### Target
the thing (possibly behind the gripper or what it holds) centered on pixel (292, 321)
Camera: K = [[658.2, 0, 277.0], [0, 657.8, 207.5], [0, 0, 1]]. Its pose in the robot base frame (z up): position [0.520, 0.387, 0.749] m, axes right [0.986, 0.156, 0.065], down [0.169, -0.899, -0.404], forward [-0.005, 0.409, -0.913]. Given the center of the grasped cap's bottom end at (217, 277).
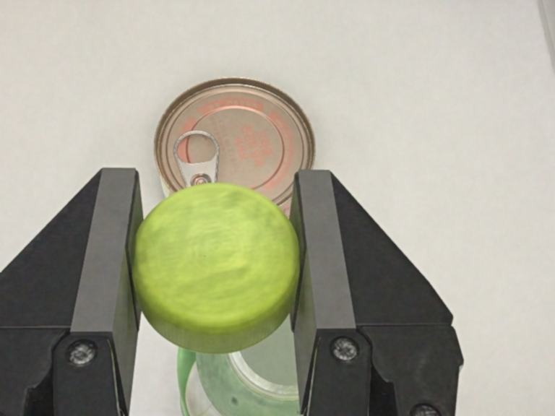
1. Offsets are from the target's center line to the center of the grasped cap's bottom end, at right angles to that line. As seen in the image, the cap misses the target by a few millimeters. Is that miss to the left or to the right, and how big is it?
To the left, 16.9 mm
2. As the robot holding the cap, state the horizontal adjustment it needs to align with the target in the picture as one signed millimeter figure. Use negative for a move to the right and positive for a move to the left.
-16.9 mm
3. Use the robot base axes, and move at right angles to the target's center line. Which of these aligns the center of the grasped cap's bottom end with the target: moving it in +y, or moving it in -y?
+y
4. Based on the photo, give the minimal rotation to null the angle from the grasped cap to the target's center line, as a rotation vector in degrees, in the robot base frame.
[8, 1, 0]
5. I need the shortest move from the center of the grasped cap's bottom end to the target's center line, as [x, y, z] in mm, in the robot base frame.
[16.8, 1.5, 0.0]
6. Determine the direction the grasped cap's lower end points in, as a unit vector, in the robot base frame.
[0.02, -0.13, -0.99]
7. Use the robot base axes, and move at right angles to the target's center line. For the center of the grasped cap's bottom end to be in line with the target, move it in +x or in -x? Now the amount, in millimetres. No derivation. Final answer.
+x, 16.8 mm
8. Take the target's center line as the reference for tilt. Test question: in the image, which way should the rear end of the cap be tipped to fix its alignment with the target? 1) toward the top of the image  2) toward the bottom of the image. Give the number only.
2
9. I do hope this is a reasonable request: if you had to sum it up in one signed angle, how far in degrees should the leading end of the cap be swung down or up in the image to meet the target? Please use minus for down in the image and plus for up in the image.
+8°
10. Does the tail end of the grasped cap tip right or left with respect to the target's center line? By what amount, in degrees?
0°
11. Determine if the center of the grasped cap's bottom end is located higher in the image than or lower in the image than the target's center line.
Higher
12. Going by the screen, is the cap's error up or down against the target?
The error is up on the screen.
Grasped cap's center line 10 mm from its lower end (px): (216, 252)
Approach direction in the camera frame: [-0.06, 0.40, 0.91]
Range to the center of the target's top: 15.5 cm
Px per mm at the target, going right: 4.3
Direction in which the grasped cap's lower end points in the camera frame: [-0.06, 0.52, 0.85]
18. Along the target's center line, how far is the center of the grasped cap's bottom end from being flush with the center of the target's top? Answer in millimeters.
Unclear from nearly end-on: probably 23 to 39 mm. A look from the side would settle it.
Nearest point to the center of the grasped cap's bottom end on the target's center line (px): (305, 284)
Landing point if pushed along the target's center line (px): (219, 316)
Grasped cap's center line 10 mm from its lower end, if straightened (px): (216, 259)
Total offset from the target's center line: 16.9 mm
